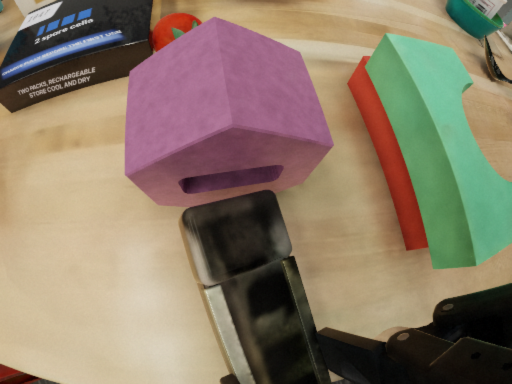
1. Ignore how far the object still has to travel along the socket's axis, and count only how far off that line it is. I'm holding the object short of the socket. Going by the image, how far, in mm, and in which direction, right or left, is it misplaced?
3.9 mm, left

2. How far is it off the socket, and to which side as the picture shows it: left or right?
3.9 mm to the left

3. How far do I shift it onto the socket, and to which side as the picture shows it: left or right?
3.9 mm to the right

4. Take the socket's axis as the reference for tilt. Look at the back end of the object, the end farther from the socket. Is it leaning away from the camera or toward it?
Away

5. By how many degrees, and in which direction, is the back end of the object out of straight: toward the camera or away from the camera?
5.2°, away from the camera

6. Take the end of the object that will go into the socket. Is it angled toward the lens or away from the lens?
Toward the lens

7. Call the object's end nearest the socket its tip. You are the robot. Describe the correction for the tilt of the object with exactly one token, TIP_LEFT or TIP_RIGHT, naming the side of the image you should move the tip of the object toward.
TIP_RIGHT

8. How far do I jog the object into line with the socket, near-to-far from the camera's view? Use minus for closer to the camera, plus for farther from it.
+4.0 mm

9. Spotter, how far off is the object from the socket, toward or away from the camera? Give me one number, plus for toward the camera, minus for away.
+4.0 mm

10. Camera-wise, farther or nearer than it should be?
Nearer
